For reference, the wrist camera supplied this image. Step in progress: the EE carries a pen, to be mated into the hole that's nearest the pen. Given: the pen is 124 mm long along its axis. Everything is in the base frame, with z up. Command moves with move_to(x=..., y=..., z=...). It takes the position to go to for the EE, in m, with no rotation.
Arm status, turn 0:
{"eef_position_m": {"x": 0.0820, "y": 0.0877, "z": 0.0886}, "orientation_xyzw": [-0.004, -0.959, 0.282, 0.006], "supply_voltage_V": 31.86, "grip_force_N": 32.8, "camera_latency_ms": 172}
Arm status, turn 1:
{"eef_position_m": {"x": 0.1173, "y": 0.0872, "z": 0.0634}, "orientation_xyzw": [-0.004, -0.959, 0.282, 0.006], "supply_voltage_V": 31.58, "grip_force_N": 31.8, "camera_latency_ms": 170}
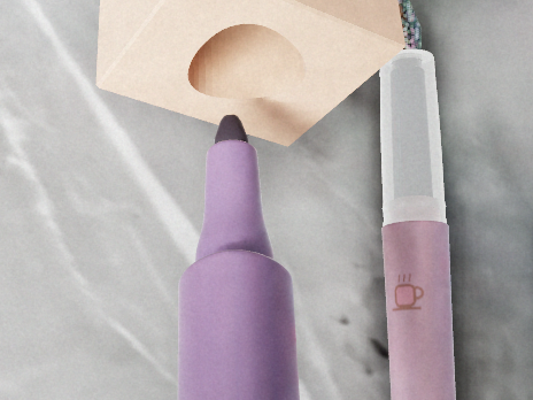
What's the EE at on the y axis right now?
0.0872 m
